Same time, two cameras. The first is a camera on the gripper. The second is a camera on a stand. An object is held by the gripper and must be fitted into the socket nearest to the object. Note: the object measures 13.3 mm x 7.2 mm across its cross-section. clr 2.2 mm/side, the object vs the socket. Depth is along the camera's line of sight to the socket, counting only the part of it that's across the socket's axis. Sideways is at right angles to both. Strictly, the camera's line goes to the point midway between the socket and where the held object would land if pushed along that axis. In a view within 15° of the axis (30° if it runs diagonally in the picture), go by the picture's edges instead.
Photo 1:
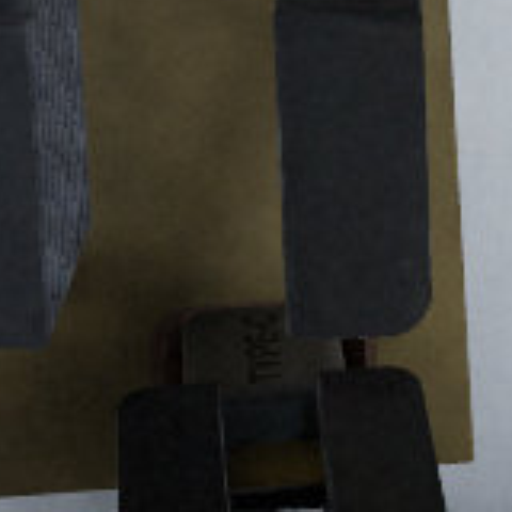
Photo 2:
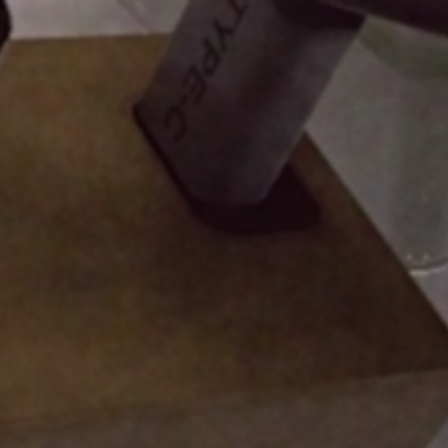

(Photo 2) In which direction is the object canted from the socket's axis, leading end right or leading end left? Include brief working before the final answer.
Leading end at (199, 151)
10 mm back along its center line: (254, 45)
If it were straight, that would be at (247, 46)
The difference has a component of 6.1 px right
At about 13.24 px/mm, that's 6.1 / 13.24 = 0.5 mm
Its back end leans asin(0.5 / 10) = 3° that way, so its leading end points left
Final answer: left

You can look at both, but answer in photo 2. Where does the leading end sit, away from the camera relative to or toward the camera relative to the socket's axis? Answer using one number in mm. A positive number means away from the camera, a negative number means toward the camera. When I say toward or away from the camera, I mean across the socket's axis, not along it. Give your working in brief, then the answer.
Photo 2: leading end at (199, 151), socket at (224, 161)
Photo 1: leading end at (260, 344), socket at (265, 372)
Let g be the gap along the axis, d the offset away from photo 2's camera, and s the offset to the right in photo 2
s ≈ -2.2 mm
In photo 2 it looks 0.0 mm out along the axis: 0.84 g + 0.55 d = 0.0
In photo 1 it looks -0.2 mm across the axis (right is positive): 0.72 d - 0.69 s = -0.2
Solving: g = 1.6 mm, d = -2.4 mm
Final answer: -2.4
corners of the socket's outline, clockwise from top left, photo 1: (159, 316), (362, 301), (370, 427), (168, 443)
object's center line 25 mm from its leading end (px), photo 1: (277, 493)
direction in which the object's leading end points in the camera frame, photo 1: [-0.03, -0.21, 0.98]
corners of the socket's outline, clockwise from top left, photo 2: (119, 97), (238, 91), (334, 228), (209, 238)
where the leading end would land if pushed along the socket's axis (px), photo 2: (192, 166)
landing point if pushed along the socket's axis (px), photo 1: (259, 337)

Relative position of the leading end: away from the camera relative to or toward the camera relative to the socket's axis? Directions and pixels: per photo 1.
toward

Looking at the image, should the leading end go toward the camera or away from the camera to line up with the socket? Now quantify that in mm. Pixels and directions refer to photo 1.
away, 3.2 mm
